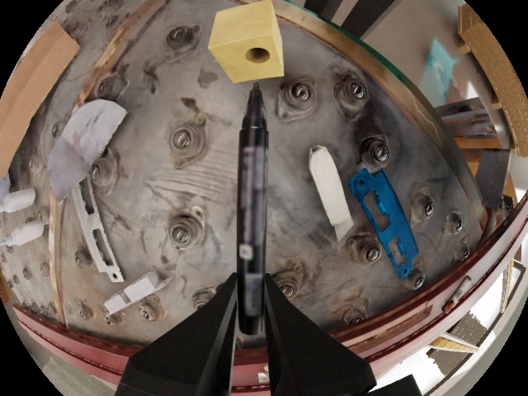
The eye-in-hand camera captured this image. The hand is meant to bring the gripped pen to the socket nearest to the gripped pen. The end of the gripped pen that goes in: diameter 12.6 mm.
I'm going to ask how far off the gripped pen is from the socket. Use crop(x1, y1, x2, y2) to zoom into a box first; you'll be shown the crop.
crop(160, 10, 320, 170)
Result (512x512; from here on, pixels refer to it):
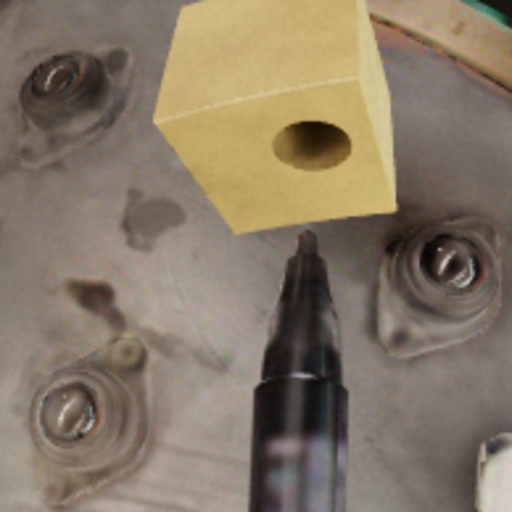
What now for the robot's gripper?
Tilt the gripped pen's rear end 2.9 degrees toward the camera, pivoting on its leading end. Shift the gripped pen 7.3 mm toward the camera. Then slide it straight in.
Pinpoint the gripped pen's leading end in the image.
(307, 231)
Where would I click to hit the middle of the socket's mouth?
(312, 146)
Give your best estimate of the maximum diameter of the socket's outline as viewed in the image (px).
79 px
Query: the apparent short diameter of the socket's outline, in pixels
50 px
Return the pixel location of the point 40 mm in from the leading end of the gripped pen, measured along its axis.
(298, 450)
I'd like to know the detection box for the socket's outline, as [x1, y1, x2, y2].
[272, 120, 351, 170]
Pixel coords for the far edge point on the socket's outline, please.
(311, 170)
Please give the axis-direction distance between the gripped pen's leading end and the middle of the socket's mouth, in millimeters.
14.2 mm
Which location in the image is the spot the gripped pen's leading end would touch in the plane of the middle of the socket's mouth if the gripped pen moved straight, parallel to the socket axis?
(309, 172)
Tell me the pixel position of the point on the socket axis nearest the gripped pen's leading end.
(310, 206)
